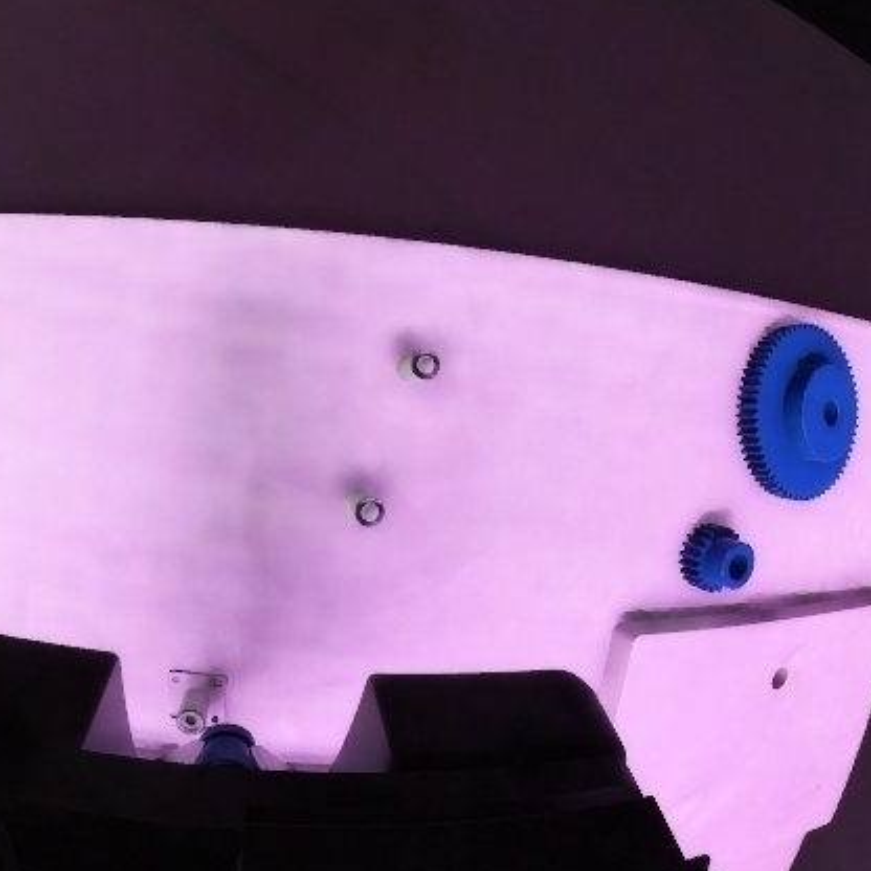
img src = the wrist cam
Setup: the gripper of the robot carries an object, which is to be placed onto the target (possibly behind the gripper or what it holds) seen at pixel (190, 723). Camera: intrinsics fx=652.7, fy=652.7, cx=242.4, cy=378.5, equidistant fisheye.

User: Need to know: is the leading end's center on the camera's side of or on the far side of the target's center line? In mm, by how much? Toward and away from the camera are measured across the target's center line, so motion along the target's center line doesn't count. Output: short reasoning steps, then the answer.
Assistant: Leading end at (227, 743), target at (190, 723)
Gap along the axis ≈ 16.5 mm
Pushed straight on, it lands at (230, 715)
Its miss has a component of 14.1 px towards the camera
Scale that way ≈ 3.09 px/mm
Offset = 14.1 / 3.09 = 4.6 mm
=> 4.6 mm to the camera's side
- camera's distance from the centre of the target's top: 18.8 cm
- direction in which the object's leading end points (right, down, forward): [0.02, -0.10, 1.00]
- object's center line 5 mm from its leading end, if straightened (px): (226, 753)
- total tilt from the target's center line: 8 degrees
